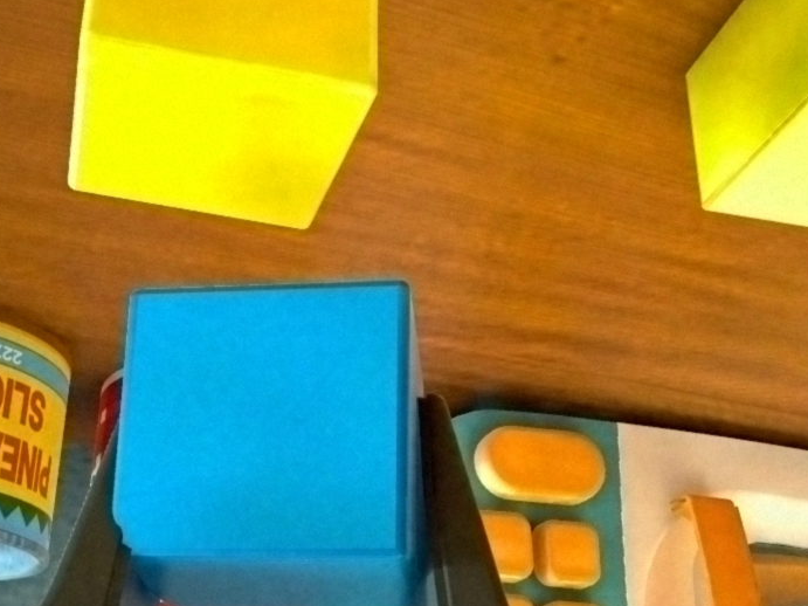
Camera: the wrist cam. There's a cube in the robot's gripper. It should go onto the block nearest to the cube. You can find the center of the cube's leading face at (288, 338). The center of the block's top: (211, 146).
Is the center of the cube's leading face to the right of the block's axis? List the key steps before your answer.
Leading end at (288, 338), block at (211, 146)
Gap along the axis ≈ 18.5 mm
Pushed straight on, it lands at (294, 201)
Its miss has a component of 86.9 px to the right
Scale that way ≈ 8.6 px/mm
Offset = 86.9 / 8.6 = 10.1 mm
=> Yes
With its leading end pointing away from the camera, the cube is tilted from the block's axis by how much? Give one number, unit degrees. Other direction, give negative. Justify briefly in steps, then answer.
If it were straight, the cube would be seen about 64° from end-on
It's seen about 65° from end-on
Its rear end leans 65 - 64 = 1° further from the camera, so its leading end points nearer to the camera
=> -1
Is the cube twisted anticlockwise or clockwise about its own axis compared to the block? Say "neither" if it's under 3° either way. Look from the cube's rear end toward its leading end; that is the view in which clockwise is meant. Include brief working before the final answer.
Across its leading end, its midline runs from (163, 341) to (417, 335)
Matched to the block, that would run from (159, 320) to (411, 355)
So it's rolled about 22° anticlockwise
=> Anticlockwise
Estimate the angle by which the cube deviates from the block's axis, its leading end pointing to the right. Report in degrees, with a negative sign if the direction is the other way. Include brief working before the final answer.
Leading end at (288, 338)
20 mm back along its center line: (280, 506)
If it were straight, that would be at (281, 504)
The difference has a component of 0.6 px to the left
At about 9.26 px/mm, that's 0.6 / 9.26 = 0.1 mm
Its rear end leans asin(0.1 / 20) = 0° that way
=> 0
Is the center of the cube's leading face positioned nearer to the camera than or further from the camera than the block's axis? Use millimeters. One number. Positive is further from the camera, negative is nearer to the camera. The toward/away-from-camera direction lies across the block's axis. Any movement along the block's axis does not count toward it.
9.8
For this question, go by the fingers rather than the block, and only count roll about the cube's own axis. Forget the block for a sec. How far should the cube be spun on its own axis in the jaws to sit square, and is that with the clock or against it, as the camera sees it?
10 degrees with the clock
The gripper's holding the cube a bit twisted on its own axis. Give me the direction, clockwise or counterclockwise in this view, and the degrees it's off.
Counterclockwise, 10°
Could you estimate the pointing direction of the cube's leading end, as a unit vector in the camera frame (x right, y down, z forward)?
[0.02, -0.93, 0.37]
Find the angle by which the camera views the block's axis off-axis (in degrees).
55°
